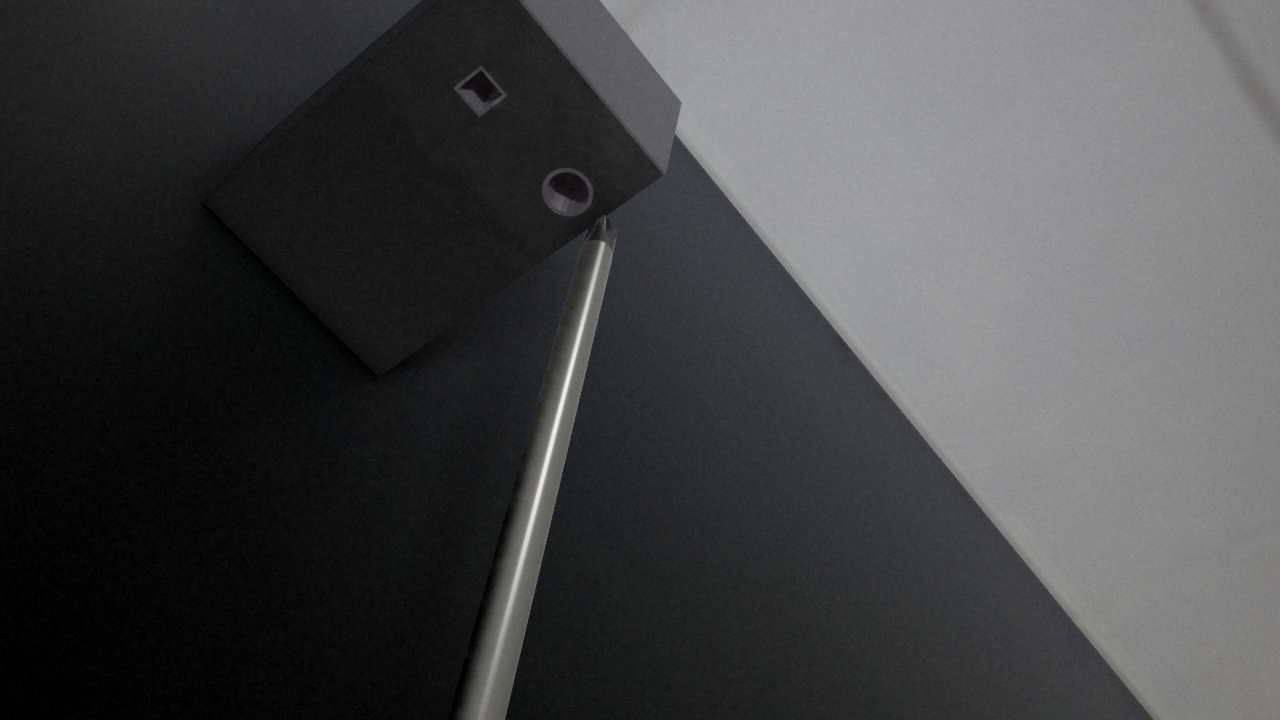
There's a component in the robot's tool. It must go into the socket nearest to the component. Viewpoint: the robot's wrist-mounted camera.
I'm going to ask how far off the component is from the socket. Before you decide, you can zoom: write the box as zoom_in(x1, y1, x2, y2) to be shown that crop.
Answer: zoom_in(500, 110, 700, 310)
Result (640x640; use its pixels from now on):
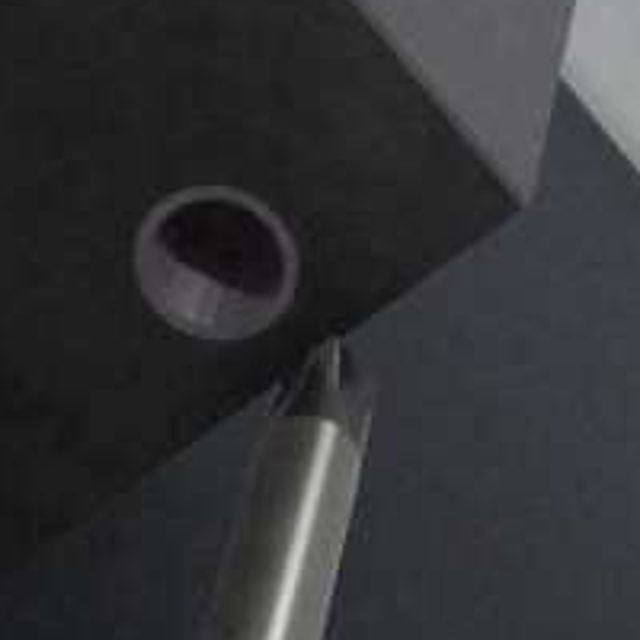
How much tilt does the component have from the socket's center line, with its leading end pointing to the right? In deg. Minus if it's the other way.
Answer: -1
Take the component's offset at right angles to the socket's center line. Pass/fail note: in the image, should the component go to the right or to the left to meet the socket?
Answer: To the left
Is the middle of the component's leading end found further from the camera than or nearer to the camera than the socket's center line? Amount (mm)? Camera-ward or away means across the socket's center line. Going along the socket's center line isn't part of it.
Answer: 1.6 mm further
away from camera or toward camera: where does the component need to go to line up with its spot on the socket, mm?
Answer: toward camera, 1.6 mm
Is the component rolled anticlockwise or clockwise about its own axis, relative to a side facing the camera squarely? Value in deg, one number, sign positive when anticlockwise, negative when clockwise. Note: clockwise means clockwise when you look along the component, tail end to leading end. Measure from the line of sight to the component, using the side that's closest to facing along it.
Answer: -29
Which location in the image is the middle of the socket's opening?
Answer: [216, 263]
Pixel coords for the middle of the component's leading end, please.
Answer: [336, 347]
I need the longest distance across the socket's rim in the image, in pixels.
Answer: 139
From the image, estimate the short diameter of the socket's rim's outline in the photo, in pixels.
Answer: 125
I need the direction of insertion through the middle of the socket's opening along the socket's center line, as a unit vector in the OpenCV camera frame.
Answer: [0.11, -0.52, 0.85]
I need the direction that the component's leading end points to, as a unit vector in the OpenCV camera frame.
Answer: [0.09, -0.54, 0.84]
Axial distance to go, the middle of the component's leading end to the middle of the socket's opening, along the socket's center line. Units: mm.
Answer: 1.5 mm
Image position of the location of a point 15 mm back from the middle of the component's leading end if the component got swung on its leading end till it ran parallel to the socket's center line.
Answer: [297, 474]
